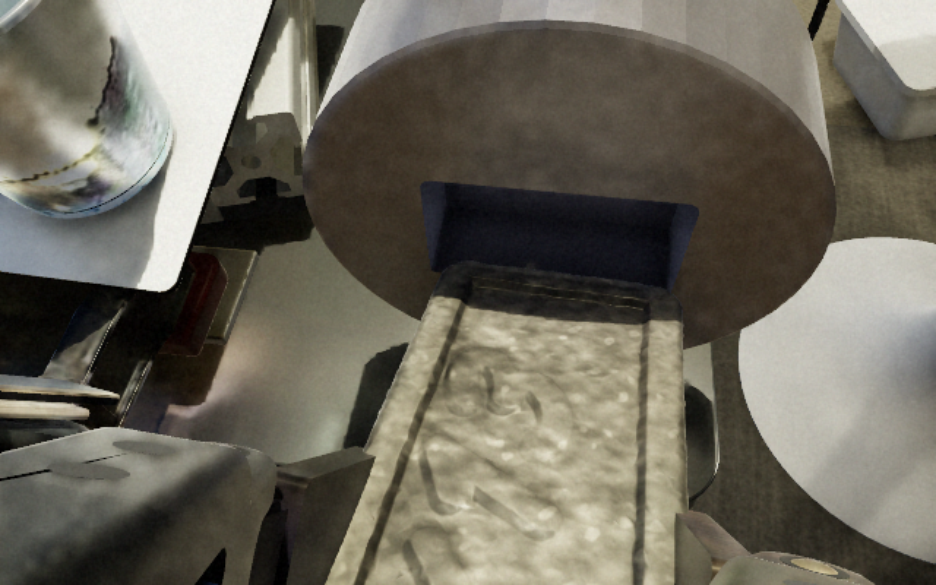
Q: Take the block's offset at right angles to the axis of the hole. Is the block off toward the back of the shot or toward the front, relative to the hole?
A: Toward the back

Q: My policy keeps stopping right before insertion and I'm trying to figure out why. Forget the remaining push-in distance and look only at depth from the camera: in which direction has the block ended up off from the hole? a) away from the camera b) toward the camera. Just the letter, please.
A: a

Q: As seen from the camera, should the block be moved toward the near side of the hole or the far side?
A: near

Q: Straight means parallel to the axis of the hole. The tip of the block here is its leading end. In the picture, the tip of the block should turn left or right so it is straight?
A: left

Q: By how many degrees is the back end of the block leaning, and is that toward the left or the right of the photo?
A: 3°, toward the left.

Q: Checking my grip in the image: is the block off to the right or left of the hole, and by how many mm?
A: Right, 3.1 mm

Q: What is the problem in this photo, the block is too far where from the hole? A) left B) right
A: B

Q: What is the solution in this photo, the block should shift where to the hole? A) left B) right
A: A

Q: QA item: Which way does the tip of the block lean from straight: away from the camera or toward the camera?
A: The tip leans 19° away from the camera.
